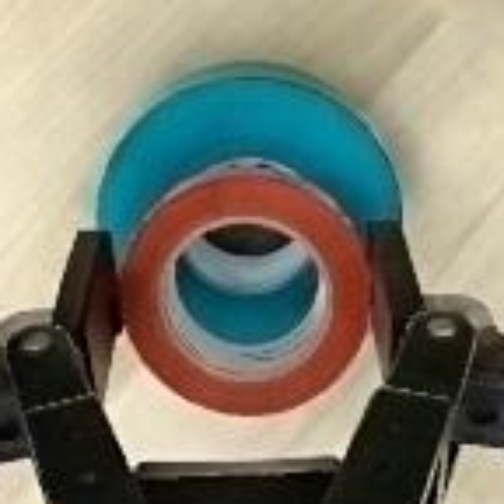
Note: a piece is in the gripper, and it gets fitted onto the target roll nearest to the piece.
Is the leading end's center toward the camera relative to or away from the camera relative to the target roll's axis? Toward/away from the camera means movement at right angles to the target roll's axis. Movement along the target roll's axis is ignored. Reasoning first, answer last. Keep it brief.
Leading end at (247, 277), target roll at (248, 228)
Gap along the axis ≈ 9.2 mm
Pushed straight on, it lands at (247, 260)
Its miss has a component of 31.7 px away from the camera
Scale that way ≈ 3.89 px/mm
Offset = 31.7 / 3.89 = 8.1 mm
Answer: Away
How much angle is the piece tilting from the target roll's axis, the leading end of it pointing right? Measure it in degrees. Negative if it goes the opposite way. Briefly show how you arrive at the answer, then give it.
Leading end at (247, 277)
10 mm back along its center line: (246, 288)
If it were straight, that would be at (246, 297)
The difference has a component of 0.6 px left
At about 4.63 px/mm, that's 0.6 / 4.63 = 0.1 mm
Its rear end leans asin(0.1 / 10) = 1° that way, so its leading end points right
Answer: 1
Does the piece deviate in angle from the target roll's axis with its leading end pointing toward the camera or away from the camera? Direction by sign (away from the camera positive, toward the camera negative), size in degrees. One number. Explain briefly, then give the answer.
If it were straight, the piece would be seen about 26° from end-on
It's seen about 14° from end-on
Its rear end leans 26 - 14 = 12° toward the camera, so its leading end points away from the camera
Answer: 12
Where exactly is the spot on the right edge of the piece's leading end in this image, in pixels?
(362, 280)
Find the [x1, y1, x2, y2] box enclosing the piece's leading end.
[132, 165, 362, 385]
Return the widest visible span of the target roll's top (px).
308 px
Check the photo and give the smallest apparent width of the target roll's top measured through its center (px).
282 px
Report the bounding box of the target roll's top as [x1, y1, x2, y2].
[96, 78, 403, 361]
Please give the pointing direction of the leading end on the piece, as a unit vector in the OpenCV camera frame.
[0.00, -0.04, 1.00]
